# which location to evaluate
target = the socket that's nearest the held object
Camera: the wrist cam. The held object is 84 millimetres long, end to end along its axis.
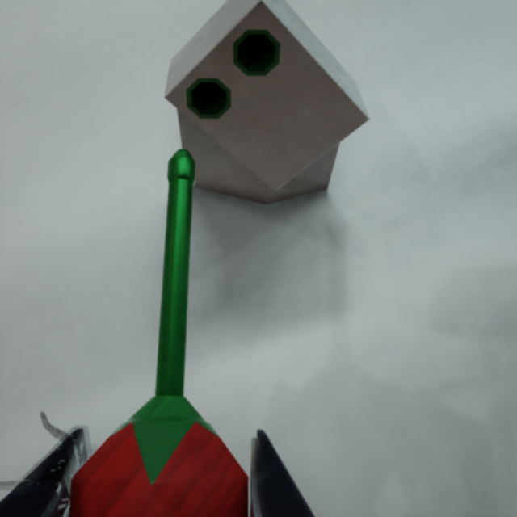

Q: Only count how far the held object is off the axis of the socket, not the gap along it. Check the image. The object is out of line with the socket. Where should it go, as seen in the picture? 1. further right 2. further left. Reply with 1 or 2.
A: 1

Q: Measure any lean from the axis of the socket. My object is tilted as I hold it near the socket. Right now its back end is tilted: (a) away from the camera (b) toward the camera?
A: a

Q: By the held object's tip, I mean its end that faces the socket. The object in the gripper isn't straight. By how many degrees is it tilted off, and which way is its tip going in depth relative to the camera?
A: 24°, tip toward the camera
